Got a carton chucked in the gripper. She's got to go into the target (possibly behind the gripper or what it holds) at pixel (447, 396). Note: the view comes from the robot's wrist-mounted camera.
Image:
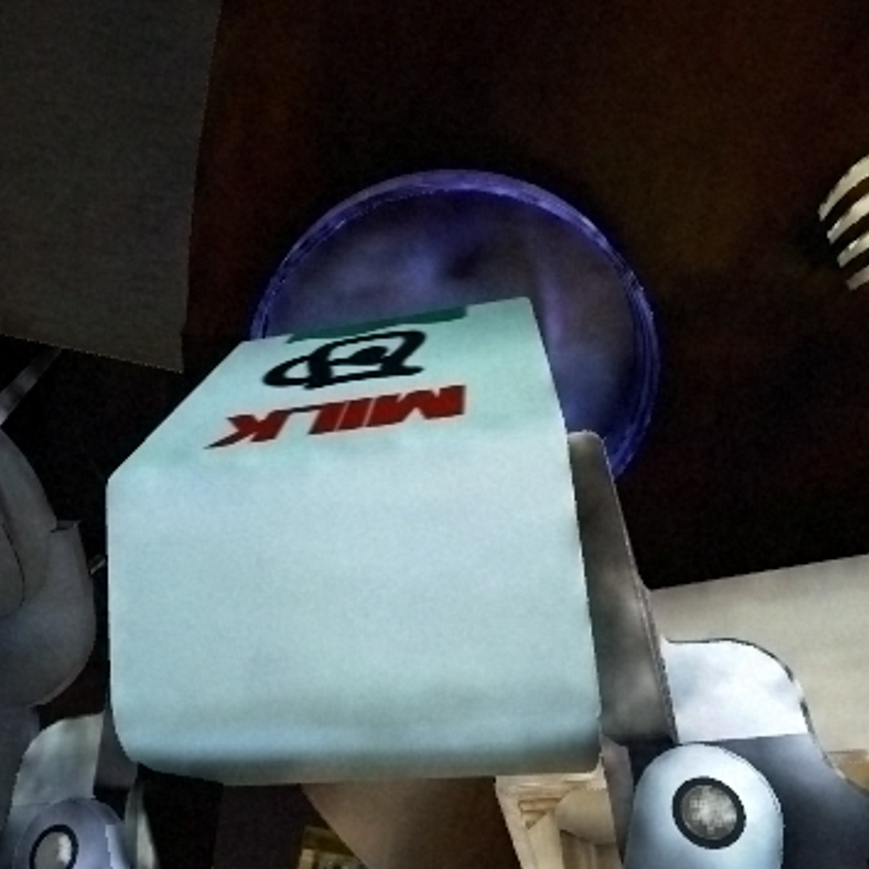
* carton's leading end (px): [406, 450]
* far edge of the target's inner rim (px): [443, 551]
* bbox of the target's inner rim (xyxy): [252, 191, 651, 549]
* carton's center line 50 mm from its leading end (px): [378, 609]
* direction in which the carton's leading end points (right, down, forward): [0.12, -0.48, 0.87]
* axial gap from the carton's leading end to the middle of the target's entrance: 39.5 mm
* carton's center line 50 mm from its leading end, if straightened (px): [394, 646]
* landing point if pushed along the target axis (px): [411, 359]

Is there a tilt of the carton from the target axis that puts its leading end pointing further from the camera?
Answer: yes

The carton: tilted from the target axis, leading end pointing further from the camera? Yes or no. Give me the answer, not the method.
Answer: yes

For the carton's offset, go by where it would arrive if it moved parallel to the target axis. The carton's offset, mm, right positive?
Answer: -8.4 mm

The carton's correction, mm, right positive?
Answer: 8.4 mm

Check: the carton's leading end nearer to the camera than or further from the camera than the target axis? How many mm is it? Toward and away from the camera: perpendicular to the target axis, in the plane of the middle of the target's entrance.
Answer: nearer, 9.1 mm

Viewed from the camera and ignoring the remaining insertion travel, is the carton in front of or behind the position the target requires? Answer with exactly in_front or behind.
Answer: in_front
